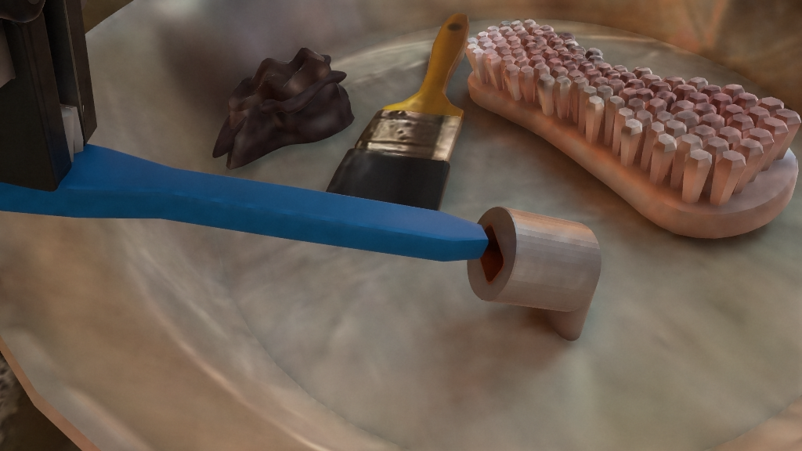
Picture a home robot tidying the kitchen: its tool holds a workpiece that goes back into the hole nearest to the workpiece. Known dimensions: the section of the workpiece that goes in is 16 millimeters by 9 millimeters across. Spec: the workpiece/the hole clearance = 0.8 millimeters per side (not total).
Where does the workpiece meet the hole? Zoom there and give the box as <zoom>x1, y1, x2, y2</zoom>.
<zoom>330, 130, 570, 370</zoom>
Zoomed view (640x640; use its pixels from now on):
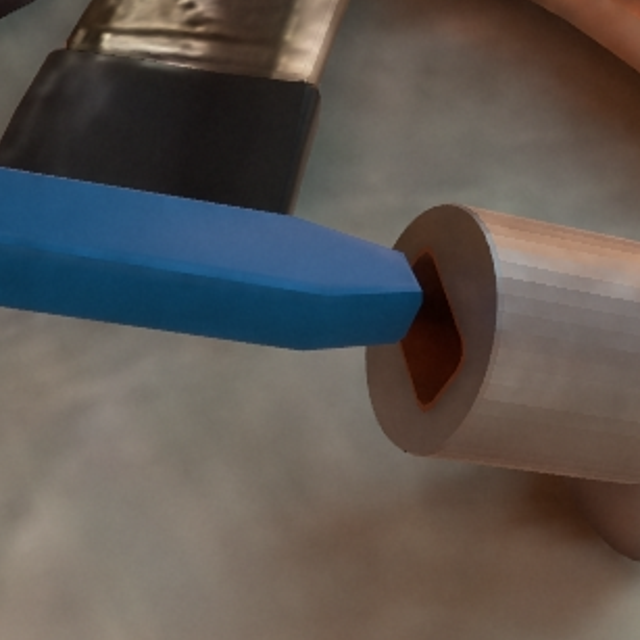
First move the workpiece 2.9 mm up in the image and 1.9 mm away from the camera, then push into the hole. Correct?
No. That move goes the wrong way. Twist the workpiece 9 degrees clockwise, as seen from its back end. Move the workpiece 2.9 mm down in the image and 1.9 mm away from the camera. Then slide it straight in.
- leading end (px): (402, 298)
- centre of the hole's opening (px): (425, 327)
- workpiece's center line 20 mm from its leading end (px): (242, 273)
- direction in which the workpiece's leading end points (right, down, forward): [0.94, 0.15, 0.30]
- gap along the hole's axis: 4.6 mm
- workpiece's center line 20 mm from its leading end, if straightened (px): (243, 270)
